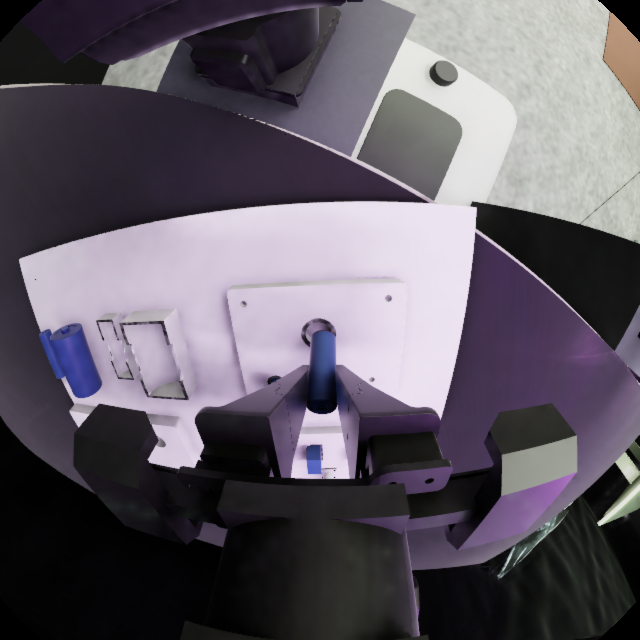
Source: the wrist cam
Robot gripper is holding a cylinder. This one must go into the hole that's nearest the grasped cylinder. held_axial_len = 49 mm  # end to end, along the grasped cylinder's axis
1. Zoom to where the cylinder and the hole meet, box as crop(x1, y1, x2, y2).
crop(260, 310, 380, 430)
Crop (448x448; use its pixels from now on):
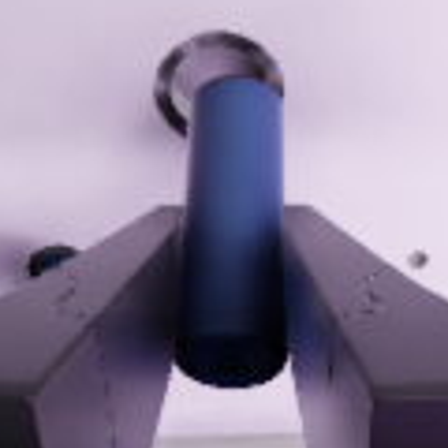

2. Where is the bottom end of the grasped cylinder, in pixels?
(236, 105)

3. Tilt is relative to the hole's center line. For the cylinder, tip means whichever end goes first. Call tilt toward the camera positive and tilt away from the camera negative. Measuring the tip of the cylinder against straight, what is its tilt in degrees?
+18.1°

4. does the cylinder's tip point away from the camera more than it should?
no

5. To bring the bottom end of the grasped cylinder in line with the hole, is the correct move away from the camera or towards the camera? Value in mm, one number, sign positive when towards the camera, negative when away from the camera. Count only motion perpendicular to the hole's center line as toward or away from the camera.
-0.3

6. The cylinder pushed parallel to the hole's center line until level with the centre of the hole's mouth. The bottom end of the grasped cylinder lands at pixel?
(236, 88)

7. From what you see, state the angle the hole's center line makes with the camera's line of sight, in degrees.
28.2

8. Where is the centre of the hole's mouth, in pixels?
(218, 90)

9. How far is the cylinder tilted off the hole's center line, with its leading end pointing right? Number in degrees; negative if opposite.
+1.3

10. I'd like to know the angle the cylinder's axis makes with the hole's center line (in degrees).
18.2
